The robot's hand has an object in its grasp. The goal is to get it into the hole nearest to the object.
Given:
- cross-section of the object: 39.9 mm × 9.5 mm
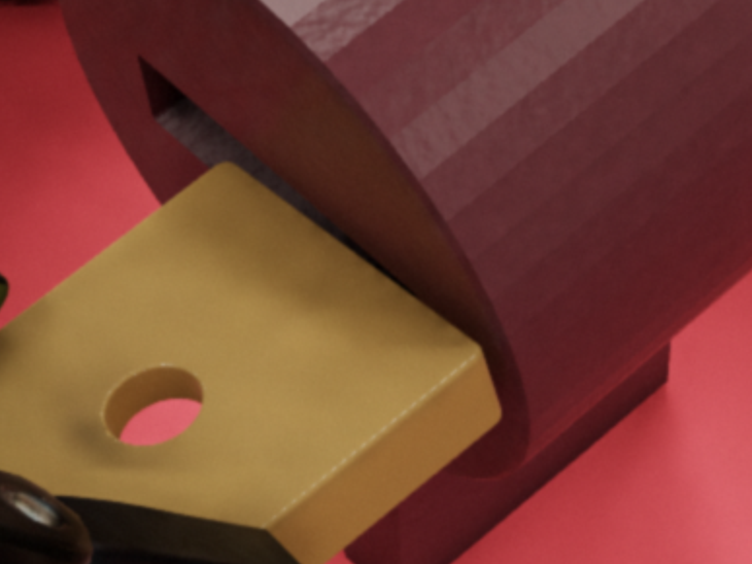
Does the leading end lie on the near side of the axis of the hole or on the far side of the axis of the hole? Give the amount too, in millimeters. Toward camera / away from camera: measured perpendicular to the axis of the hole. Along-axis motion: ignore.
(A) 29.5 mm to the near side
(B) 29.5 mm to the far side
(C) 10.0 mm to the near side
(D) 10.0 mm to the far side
C
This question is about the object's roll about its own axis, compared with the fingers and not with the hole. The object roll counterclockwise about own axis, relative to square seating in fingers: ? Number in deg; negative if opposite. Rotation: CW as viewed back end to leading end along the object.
+10
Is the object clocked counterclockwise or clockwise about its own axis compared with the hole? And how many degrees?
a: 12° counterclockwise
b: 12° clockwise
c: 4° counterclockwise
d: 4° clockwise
a
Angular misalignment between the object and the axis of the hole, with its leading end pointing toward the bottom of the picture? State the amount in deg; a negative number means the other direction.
+1
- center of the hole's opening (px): (281, 204)
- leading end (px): (364, 282)
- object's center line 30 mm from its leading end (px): (121, 473)
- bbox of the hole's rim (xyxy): [136, 52, 429, 360]
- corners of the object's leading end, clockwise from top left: (225, 155), (488, 349), (509, 416), (250, 221)
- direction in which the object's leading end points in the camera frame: [0.74, -0.59, 0.33]
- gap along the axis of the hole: 1.6 mm
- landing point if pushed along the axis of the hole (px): (376, 272)
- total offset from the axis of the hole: 14.7 mm
